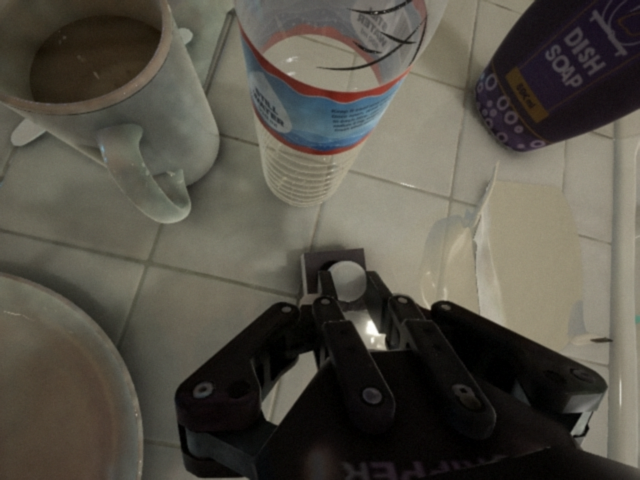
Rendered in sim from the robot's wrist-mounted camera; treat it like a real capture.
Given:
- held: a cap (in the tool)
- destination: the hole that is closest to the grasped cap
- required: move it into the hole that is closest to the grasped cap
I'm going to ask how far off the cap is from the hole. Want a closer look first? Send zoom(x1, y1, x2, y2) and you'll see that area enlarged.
zoom(300, 220, 400, 320)
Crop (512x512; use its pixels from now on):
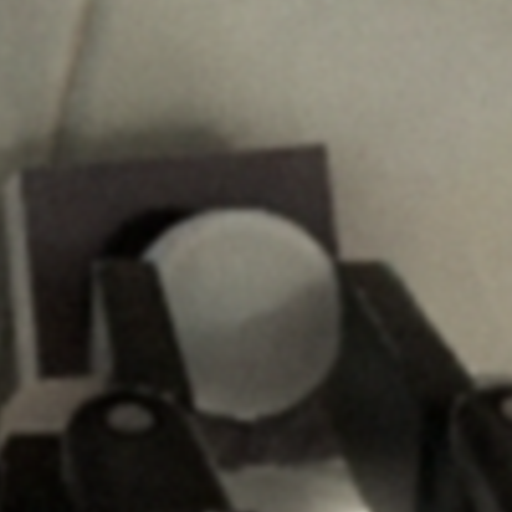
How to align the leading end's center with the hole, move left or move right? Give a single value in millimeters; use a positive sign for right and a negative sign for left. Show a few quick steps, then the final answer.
Leading end at (225, 311), hole at (184, 306)
Gap along the axis ≈ 2.5 mm
Pushed straight in, it lands at (221, 311)
Its miss has a component of 37.0 px right
Scale that way ≈ 7.43 px/mm
Offset = 37.0 / 7.43 = 5.0 mm
So: -5.0
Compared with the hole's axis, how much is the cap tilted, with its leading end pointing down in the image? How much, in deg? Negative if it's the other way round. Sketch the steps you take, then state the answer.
Leading end at (225, 311)
10 mm back along its center line: (241, 312)
If it were straight, that would be at (244, 311)
The difference has a component of 0.5 px down in the image
At about 8.23 px/mm, that's 0.5 / 8.23 = 0.1 mm
Its rear end leans asin(0.1 / 10) = 1° that way, so its leading end points up in the image
So: -1
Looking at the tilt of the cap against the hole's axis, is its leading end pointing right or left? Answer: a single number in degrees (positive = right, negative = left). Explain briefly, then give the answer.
Leading end at (225, 311)
10 mm back along its center line: (241, 312)
If it were straight, that would be at (244, 311)
The difference has a component of 2.6 px left
At about 7.93 px/mm, that's 2.6 / 7.93 = 0.3 mm
Its rear end leans asin(0.3 / 10) = 2° that way, so its leading end points right
So: +2
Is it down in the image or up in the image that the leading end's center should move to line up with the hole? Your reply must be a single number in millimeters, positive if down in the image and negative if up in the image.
-0.7
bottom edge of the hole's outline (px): (185, 411)
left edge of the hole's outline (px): (82, 306)
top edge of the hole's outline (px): (183, 203)
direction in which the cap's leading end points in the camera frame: [-0.11, 0.14, 0.98]
